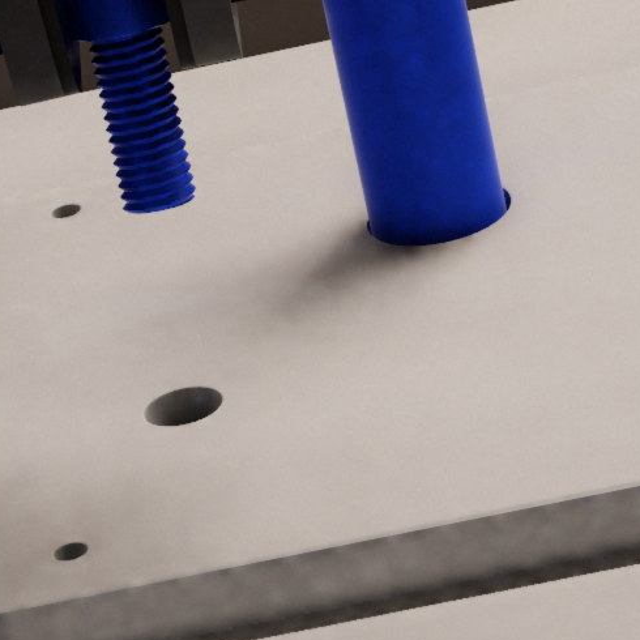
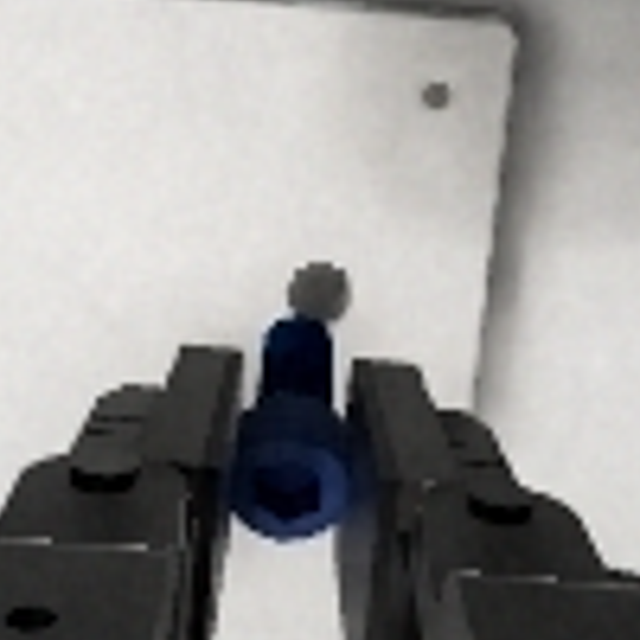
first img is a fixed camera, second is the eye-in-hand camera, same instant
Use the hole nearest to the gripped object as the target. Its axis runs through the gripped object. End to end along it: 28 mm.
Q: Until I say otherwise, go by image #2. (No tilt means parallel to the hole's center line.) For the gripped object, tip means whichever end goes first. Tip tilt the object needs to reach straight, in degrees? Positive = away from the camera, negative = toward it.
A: +11°

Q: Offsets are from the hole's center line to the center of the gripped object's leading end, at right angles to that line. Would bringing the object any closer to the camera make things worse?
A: Yes

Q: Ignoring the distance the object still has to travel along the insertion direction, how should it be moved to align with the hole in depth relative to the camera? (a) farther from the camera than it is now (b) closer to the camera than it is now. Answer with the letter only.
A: a

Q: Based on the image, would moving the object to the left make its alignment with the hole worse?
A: Yes
